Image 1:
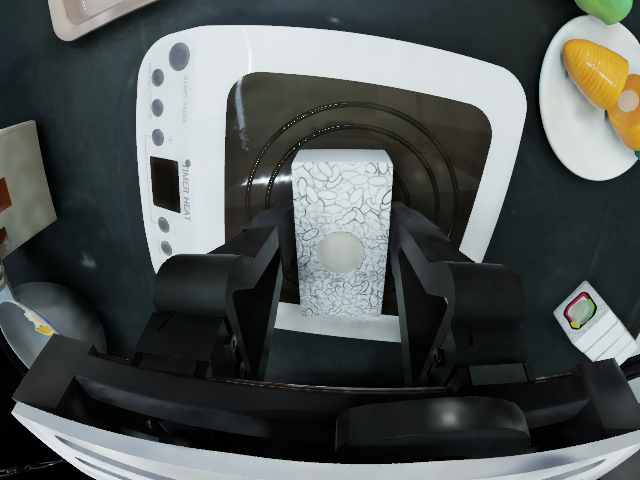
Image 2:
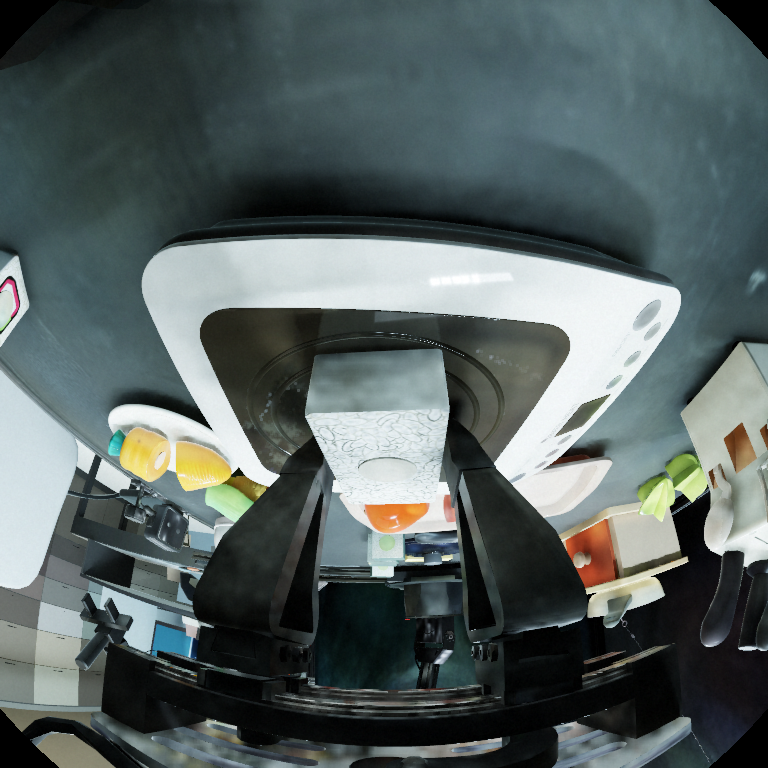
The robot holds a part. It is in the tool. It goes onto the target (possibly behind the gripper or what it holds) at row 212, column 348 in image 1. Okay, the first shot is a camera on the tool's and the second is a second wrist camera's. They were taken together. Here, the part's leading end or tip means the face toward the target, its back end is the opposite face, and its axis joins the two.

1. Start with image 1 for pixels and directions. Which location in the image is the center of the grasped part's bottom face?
(342, 226)

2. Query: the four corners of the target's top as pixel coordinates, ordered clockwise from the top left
(197, 24), (536, 78), (446, 346), (204, 317)

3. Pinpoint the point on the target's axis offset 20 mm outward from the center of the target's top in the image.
(349, 233)

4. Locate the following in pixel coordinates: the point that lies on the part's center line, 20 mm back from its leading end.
(342, 249)

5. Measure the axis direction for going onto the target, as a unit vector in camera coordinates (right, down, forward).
[0.06, -0.47, 0.88]

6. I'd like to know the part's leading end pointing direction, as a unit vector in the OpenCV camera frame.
[0.06, -0.47, 0.88]

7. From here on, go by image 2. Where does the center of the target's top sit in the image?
(379, 427)

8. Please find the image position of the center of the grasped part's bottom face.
(386, 418)

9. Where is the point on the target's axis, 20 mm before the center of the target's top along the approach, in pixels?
(379, 476)

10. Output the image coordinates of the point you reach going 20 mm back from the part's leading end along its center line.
(385, 469)

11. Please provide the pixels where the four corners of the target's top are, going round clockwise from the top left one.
(117, 254), (653, 284), (493, 494), (250, 486)

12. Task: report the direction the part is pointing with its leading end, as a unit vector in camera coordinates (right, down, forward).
[0.01, -0.79, 0.62]

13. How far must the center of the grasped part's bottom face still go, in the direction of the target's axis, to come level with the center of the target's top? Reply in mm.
0 mm

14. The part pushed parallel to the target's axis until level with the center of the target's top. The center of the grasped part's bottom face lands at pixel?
(386, 417)

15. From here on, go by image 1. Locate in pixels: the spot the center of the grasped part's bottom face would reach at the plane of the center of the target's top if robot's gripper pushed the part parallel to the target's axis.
(342, 226)

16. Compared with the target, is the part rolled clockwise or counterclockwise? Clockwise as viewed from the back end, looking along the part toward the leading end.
Counterclockwise

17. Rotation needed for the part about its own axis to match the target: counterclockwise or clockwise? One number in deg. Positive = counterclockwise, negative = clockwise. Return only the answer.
-8

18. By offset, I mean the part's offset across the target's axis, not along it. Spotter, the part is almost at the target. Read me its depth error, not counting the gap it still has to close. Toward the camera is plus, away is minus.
-7 mm

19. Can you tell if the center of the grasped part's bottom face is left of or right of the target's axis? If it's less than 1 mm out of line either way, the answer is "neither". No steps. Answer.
Left
